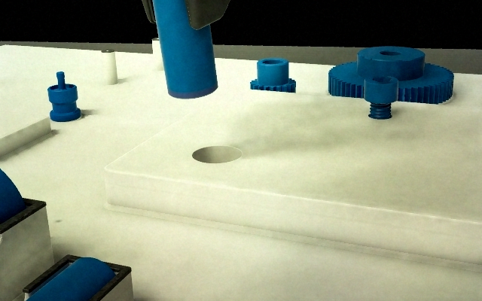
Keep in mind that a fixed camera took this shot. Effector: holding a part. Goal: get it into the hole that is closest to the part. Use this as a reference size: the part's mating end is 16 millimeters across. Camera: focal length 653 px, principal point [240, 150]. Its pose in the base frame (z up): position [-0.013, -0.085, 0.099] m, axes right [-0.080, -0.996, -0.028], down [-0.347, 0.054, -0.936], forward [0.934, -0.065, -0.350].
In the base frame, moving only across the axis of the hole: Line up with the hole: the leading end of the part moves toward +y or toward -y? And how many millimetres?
-y, 6.9 mm
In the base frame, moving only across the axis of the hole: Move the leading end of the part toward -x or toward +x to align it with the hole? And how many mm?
+x, 6.5 mm
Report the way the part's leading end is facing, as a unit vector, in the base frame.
[0.07, -0.09, -0.99]
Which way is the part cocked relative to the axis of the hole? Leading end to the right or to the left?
Right
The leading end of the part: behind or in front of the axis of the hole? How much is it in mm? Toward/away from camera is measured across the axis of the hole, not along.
In front, 6.6 mm
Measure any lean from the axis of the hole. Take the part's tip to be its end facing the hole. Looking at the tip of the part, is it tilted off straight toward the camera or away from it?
Away
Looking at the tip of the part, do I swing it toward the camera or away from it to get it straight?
Toward
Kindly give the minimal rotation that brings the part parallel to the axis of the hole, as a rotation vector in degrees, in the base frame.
[5, 4, 0]
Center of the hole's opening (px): [217, 153]
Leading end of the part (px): [193, 90]
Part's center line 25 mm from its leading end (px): [181, 12]
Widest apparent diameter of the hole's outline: 50 px
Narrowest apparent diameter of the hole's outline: 17 px
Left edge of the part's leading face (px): [168, 93]
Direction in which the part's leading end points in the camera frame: [0.11, 0.90, 0.42]
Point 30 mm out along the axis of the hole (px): [213, 67]
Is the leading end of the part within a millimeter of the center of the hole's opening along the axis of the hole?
No
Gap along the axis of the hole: 24.3 mm
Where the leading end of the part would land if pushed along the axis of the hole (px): [197, 161]
